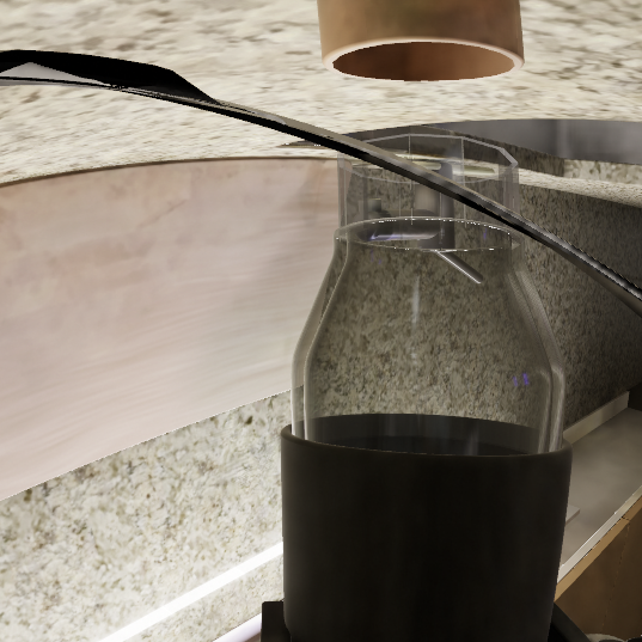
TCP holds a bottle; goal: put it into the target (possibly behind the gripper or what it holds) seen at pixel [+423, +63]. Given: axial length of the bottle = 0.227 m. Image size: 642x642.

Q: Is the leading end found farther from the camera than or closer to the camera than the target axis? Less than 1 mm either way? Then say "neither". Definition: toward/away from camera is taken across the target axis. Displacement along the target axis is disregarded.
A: Closer
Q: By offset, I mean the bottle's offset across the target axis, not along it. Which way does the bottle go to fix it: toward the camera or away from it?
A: Away from the camera, 7.5 mm.
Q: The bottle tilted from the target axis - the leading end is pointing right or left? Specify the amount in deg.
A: 1 deg right
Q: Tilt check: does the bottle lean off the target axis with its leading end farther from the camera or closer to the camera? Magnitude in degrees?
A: 13 deg farther
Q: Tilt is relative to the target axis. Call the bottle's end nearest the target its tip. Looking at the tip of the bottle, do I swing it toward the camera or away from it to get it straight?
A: Toward
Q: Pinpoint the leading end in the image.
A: x=426, y=162
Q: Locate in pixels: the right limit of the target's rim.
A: x=514, y=66
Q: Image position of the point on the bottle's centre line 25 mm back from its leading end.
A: x=428, y=266
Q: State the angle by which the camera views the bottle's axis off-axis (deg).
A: 73
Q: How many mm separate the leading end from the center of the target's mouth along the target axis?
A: 26.1 mm
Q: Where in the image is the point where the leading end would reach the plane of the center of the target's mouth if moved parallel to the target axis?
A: x=420, y=56
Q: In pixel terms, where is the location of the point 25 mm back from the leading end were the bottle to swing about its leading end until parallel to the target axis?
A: x=430, y=266
